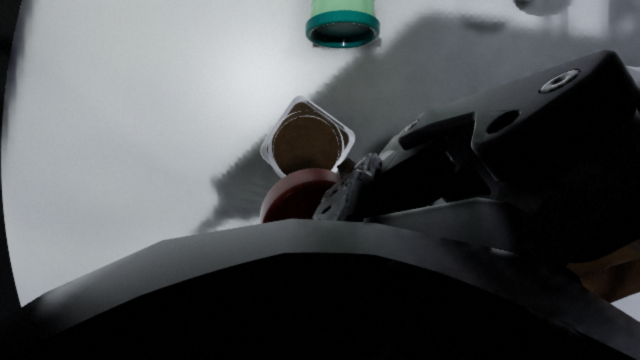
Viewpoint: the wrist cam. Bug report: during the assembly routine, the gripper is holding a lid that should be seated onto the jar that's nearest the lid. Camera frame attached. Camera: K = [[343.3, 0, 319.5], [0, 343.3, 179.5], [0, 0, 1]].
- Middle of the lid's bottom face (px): [310, 216]
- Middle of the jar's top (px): [306, 149]
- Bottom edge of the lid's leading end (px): [309, 259]
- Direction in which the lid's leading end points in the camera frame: [-0.18, -0.36, 0.92]
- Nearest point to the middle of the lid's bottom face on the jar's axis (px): [304, 156]
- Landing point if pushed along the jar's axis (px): [312, 200]
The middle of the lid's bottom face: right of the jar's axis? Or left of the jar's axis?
Right
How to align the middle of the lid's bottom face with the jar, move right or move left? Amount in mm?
Left, 3 mm
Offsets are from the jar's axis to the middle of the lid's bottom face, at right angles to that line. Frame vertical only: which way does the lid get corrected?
Toward the top
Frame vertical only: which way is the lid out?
Toward the bottom
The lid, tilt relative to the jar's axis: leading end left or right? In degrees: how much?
Left, 10°
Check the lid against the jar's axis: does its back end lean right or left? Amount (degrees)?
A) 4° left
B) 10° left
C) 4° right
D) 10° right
D
